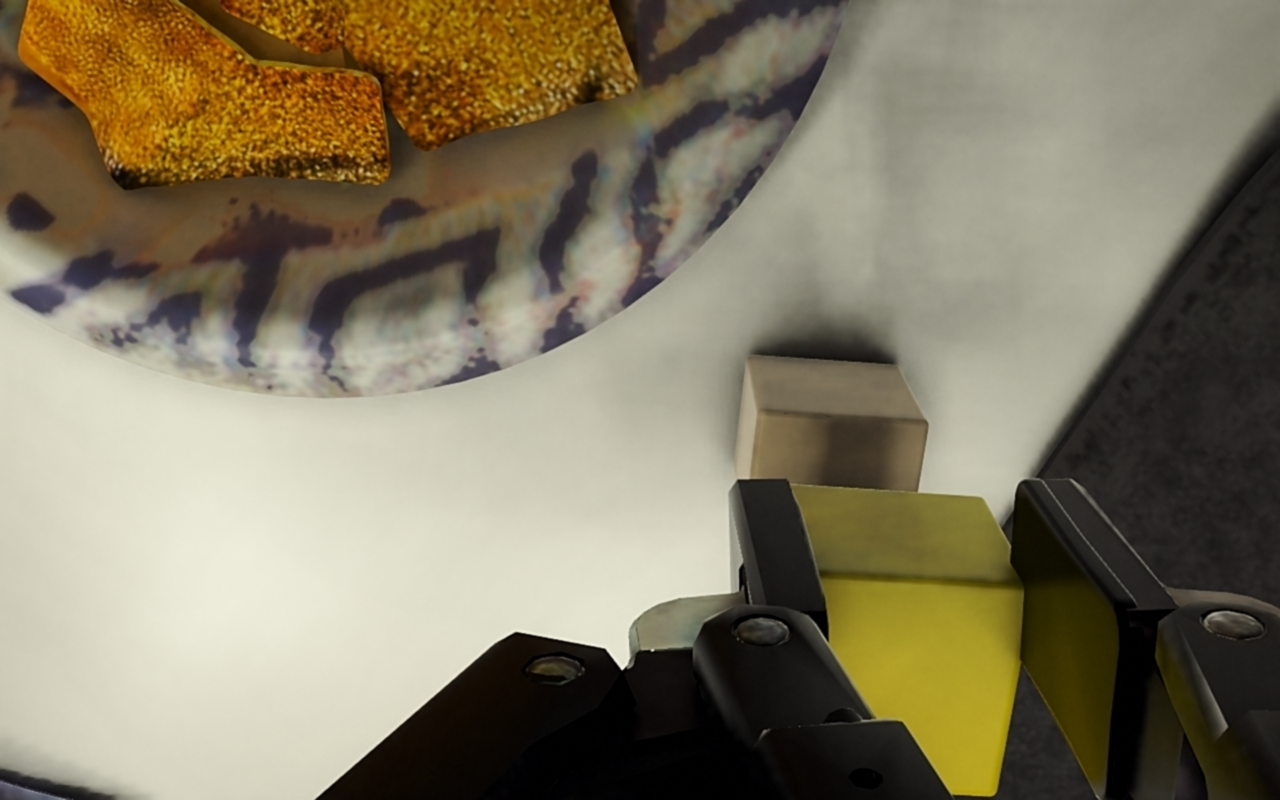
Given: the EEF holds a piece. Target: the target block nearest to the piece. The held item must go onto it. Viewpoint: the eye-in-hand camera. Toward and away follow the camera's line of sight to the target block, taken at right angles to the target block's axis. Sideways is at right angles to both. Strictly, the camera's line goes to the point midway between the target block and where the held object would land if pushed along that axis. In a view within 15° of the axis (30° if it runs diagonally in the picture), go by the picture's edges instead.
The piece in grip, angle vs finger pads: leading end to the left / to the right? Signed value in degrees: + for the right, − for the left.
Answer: -0.2
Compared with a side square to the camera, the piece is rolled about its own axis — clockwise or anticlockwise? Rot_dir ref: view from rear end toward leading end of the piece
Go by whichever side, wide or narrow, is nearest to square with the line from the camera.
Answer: Clockwise
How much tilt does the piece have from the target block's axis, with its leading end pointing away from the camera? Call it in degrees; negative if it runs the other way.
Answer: 1.3
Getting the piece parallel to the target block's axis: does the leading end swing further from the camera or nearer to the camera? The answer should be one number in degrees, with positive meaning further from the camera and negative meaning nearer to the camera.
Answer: -1.3
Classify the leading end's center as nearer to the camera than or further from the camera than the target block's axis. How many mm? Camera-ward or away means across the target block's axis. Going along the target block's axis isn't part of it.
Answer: 3.4 mm further
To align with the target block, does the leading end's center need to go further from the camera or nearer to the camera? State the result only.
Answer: Nearer
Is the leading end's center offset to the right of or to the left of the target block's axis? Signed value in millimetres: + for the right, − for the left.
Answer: -1.9
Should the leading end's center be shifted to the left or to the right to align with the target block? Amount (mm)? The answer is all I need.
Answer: 1.9 mm right
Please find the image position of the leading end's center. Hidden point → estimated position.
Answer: (863, 585)
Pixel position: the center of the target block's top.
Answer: (835, 481)
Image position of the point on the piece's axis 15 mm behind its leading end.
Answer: (883, 635)
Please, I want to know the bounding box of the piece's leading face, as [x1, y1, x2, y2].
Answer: [746, 480, 984, 684]
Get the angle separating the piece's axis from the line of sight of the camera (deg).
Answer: 27.5
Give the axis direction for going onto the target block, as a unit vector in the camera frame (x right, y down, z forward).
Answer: [-0.03, -0.33, 0.94]
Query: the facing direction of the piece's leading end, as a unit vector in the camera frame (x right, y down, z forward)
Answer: [-0.02, -0.31, 0.95]
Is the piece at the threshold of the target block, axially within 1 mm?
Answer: No
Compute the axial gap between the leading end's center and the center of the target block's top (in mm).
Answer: 27.8
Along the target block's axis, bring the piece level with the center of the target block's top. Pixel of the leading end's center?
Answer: (831, 504)
